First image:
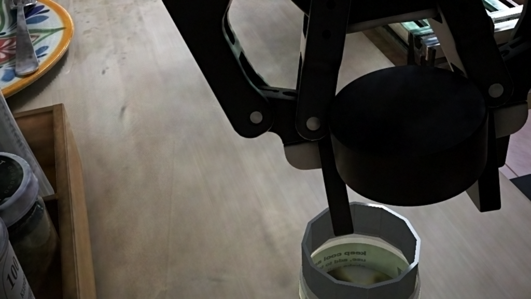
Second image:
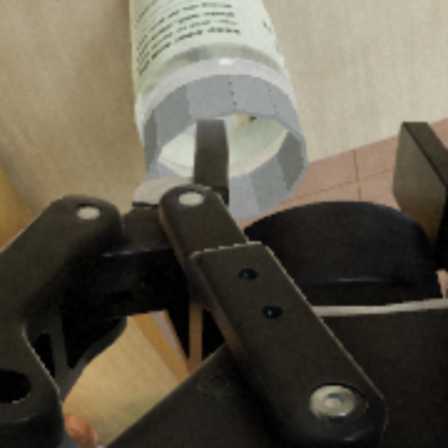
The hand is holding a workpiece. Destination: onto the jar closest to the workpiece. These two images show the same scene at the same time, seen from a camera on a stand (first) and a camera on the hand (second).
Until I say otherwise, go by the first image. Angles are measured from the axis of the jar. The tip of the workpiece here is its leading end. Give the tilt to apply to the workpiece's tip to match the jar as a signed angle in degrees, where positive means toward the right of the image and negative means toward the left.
-7°
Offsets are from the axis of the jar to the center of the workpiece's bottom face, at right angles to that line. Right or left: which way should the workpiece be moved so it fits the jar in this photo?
left
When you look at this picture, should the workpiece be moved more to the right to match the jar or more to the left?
left
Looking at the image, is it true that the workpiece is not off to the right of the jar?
No
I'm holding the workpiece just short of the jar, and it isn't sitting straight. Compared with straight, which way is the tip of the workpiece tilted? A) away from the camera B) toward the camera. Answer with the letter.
A
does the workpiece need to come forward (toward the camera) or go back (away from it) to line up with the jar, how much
forward, 6.7 mm
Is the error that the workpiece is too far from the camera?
Yes
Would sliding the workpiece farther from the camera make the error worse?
Yes
